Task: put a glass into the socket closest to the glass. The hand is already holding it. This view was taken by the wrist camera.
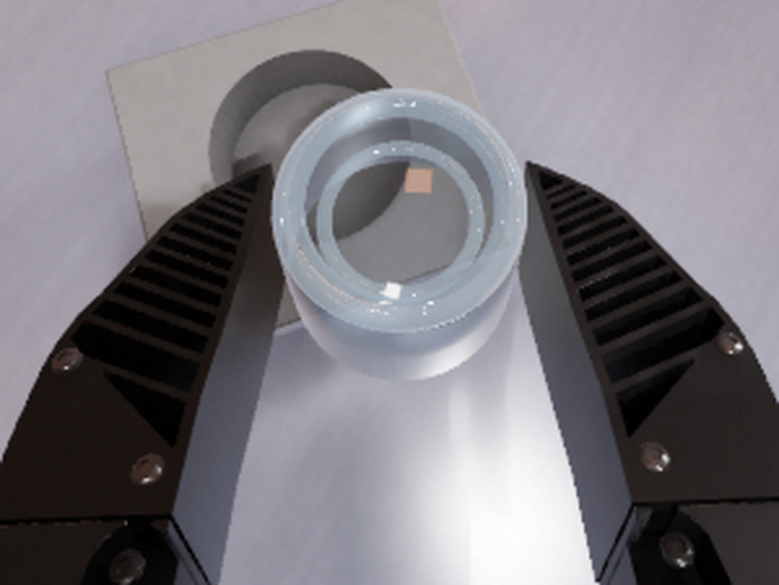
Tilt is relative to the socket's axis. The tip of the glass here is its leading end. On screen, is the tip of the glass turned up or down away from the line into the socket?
down

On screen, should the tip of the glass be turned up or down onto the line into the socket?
up

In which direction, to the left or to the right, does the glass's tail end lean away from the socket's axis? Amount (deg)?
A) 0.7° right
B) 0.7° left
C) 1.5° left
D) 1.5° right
C

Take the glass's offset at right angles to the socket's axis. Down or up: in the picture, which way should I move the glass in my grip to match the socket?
up

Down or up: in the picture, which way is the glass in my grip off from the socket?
down

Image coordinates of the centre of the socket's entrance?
(310, 143)

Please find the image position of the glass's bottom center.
(401, 263)

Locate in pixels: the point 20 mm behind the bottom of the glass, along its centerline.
(401, 237)

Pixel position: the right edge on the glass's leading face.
(511, 263)

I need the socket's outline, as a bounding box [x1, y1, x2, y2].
[208, 50, 411, 244]

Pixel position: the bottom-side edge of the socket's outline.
(306, 245)

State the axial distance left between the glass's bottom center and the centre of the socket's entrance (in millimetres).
12 mm

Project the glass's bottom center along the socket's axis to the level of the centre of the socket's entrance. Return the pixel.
(400, 267)
